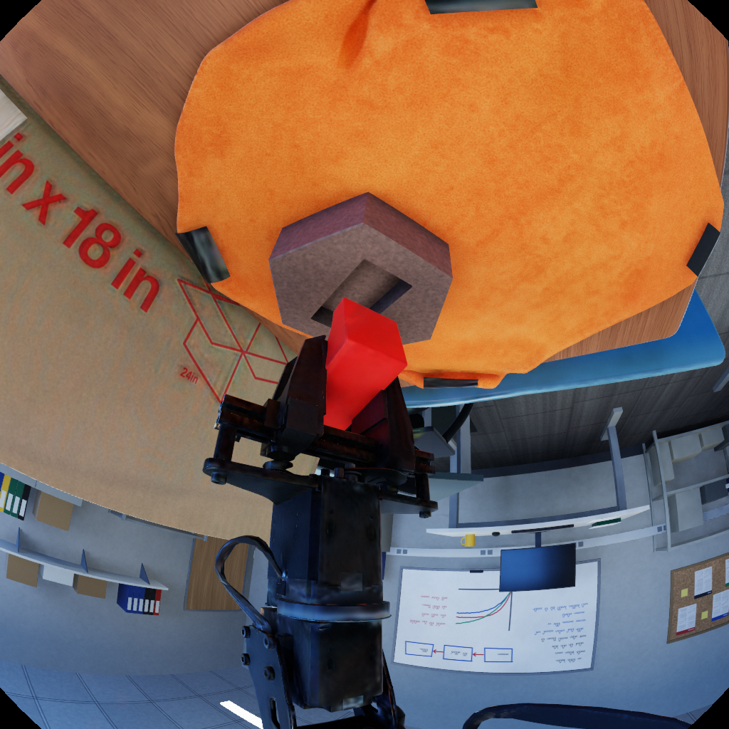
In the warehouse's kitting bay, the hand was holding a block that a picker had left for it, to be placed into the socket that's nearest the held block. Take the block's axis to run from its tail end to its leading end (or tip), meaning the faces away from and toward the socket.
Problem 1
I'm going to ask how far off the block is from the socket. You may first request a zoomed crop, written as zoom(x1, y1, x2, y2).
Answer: zoom(230, 190, 510, 470)
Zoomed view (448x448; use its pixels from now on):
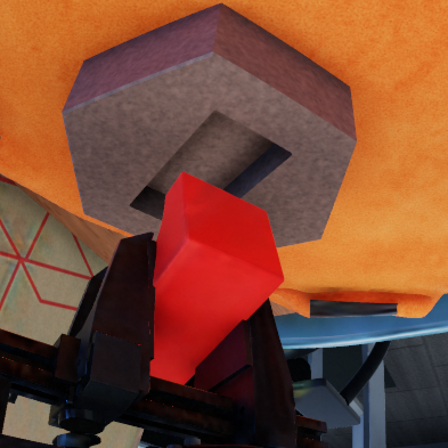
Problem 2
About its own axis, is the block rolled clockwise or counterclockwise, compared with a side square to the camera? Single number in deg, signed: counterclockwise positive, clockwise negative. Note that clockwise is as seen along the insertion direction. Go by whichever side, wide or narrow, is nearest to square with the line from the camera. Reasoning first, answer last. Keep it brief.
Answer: Across its leading end, its midline runs from (133, 241) to (214, 274)
Square to the camera, that would run from (128, 261) to (221, 255)
So it's rolled about 32° clockwise
Final answer: -32
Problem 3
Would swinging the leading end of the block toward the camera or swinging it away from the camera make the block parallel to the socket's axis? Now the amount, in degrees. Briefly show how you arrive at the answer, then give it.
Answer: If it were straight, the block would be seen about 58° from end-on
It's seen about 42° from end-on
Its tail end leans 58 - 42 = 16° toward the camera, so its leading end points away from the camera
Final answer: Toward, 16°
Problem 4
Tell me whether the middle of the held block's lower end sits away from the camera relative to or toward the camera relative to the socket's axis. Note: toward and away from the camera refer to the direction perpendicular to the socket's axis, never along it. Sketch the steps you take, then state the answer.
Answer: Leading end at (175, 258), socket at (204, 181)
Gap along the axis ≈ 31.1 mm
Pushed straight in, it lands at (187, 182)
Its miss has a component of 4.0 px away from the camera
Scale that way ≈ 1.91 px/mm
Offset = 4.0 / 1.91 = 2.1 mm
Final answer: Away
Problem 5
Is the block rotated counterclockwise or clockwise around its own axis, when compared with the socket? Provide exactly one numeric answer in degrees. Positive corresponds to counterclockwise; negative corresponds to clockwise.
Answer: 1
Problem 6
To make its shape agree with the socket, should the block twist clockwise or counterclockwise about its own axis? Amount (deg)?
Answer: Clockwise, 1°
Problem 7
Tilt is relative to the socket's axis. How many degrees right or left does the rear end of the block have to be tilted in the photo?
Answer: 8° left.
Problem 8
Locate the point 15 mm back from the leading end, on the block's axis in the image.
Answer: (177, 292)
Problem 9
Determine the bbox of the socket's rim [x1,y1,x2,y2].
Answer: [128, 109, 293, 235]
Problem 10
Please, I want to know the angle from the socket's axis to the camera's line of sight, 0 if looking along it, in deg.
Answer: 49°
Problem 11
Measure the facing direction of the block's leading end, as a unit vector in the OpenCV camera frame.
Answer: [-0.09, -0.70, 0.71]
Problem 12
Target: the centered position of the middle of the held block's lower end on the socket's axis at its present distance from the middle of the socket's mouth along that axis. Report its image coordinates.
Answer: (193, 257)
